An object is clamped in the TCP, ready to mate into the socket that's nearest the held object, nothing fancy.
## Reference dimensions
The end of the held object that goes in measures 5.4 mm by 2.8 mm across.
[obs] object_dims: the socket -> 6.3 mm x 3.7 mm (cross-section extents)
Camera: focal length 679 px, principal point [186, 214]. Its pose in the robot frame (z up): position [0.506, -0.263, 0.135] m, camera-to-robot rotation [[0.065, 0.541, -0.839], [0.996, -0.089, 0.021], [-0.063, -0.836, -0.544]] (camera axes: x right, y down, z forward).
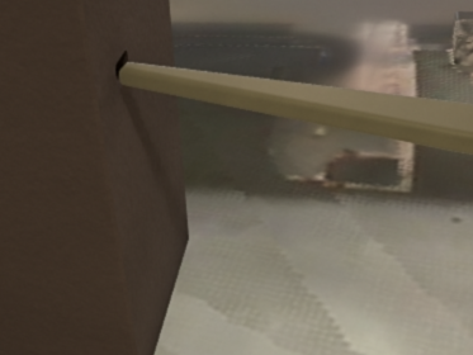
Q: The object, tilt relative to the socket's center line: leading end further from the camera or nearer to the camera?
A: Further

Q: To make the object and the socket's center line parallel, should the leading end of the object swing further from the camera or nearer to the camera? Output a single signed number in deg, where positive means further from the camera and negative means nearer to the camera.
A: -8

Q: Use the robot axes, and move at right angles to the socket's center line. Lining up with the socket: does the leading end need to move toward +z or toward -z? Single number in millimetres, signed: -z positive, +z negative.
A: 0.6

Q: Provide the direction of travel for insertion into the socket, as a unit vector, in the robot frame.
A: [-0.25, -0.97, 0.00]

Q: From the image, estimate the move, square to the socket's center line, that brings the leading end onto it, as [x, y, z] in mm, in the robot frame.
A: [-2.7, 0.7, -0.6]

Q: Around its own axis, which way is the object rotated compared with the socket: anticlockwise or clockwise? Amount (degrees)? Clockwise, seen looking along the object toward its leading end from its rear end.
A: Anticlockwise, 5°

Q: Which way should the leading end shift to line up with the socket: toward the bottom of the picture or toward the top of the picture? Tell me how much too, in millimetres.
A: Up, 0.5 mm
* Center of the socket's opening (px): [122, 69]
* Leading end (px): [123, 73]
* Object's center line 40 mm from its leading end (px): [437, 123]
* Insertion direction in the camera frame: [-0.98, -0.05, 0.19]
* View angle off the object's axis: 65°

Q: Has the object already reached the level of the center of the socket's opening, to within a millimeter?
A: Yes
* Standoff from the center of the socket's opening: 0.9 mm
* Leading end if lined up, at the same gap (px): [129, 69]
